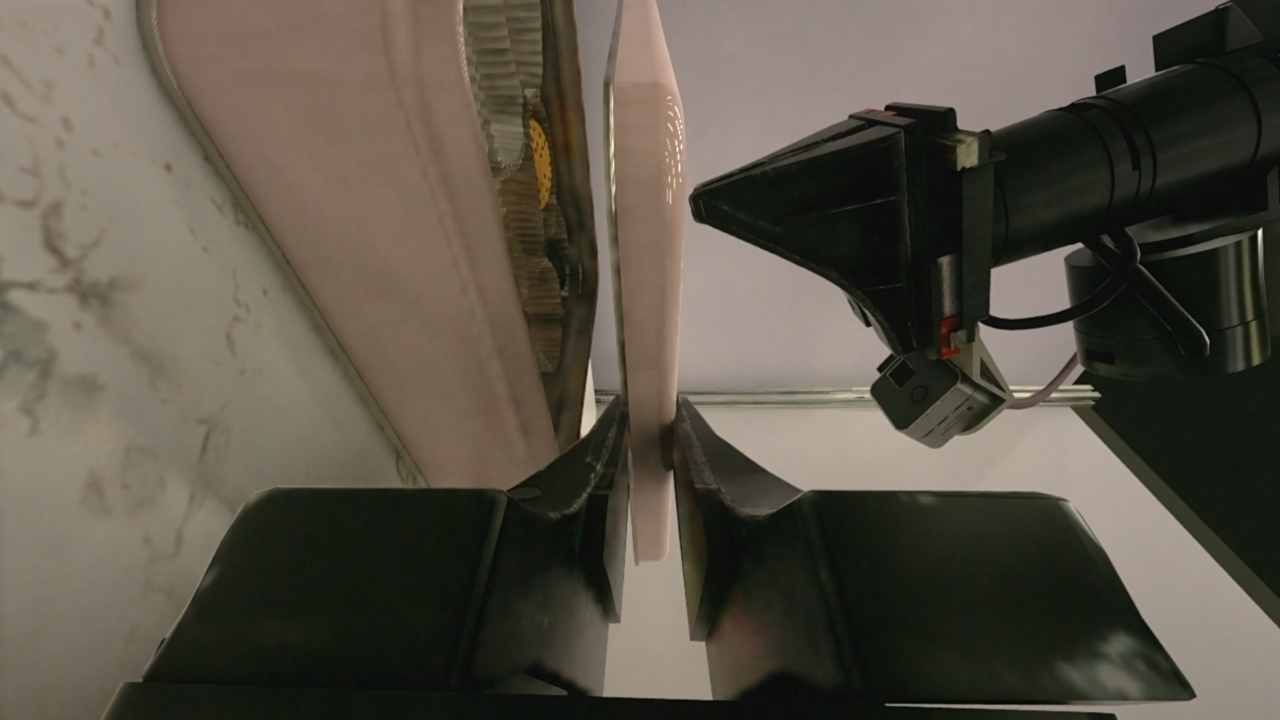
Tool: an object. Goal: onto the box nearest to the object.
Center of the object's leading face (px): x=628, y=279
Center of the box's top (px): x=570, y=220
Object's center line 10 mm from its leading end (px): x=651, y=278
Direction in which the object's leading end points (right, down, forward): [-1.00, 0.02, 0.01]
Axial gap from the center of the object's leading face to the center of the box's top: 26.1 mm
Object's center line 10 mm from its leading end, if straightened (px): x=651, y=279
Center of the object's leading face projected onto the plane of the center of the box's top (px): x=568, y=279

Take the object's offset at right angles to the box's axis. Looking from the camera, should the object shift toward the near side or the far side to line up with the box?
Far side

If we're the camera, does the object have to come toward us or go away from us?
away from us

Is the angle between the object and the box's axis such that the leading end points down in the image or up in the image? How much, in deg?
1.0° down

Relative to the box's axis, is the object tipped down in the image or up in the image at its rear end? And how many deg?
1.0° up

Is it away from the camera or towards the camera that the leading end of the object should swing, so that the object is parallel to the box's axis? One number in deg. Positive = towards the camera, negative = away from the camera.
-0.7

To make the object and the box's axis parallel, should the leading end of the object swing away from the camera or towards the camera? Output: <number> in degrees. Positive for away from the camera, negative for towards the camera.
0.7

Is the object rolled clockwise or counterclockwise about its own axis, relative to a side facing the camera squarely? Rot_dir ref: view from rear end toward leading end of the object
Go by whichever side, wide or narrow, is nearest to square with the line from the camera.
Counterclockwise
